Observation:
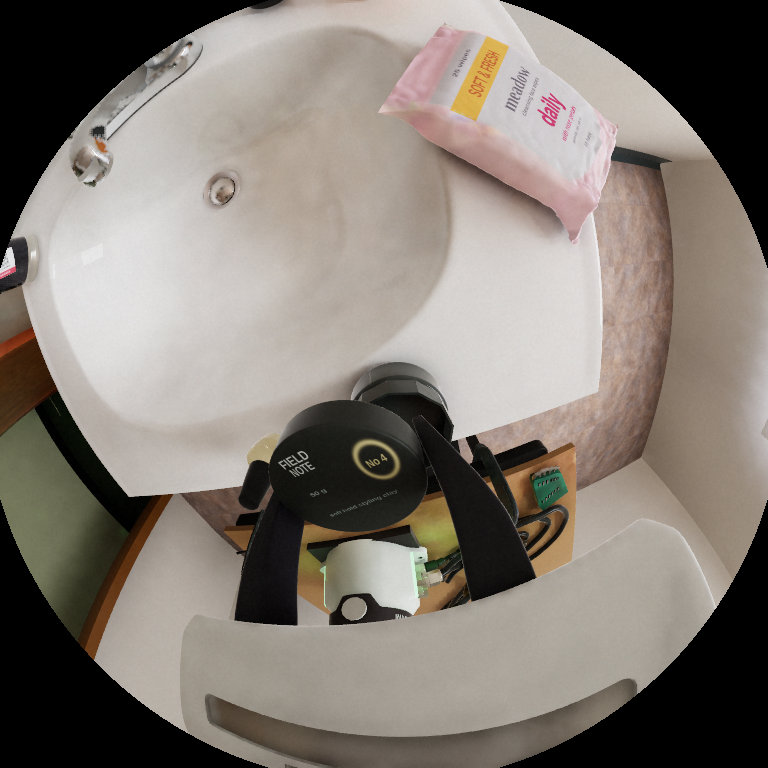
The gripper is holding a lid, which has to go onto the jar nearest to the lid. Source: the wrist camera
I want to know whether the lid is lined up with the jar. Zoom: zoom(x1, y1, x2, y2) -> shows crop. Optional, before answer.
zoom(180, 270, 480, 570)
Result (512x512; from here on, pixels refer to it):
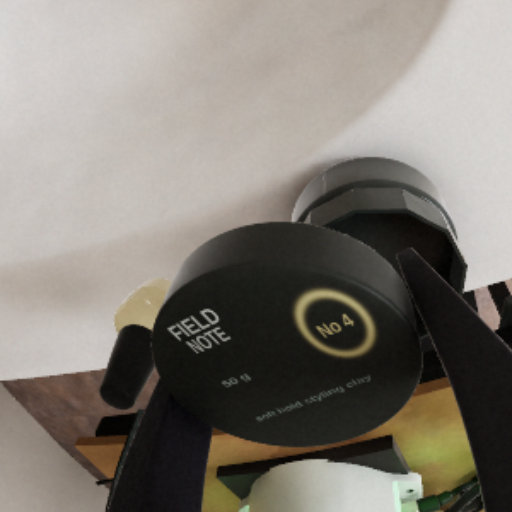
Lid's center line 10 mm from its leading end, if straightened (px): (286,350)
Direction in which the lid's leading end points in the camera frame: [-0.03, -0.45, 0.89]
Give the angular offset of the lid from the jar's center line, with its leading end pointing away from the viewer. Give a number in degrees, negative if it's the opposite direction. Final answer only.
0
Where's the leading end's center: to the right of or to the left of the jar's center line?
Left
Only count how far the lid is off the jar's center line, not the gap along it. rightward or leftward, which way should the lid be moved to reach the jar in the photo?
rightward
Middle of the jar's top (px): (377,288)
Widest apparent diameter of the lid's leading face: 245 px
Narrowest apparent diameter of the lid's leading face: 181 px
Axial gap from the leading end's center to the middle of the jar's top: 29.9 mm
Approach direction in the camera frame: [-0.03, -0.45, 0.89]
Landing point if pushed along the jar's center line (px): (295,268)
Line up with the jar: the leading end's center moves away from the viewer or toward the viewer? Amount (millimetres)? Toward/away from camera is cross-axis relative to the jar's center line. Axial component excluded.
9.6 mm away
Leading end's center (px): (289,326)
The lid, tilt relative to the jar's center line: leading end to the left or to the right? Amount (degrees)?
0°
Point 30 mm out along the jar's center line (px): (384,347)
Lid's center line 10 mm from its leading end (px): (286,350)
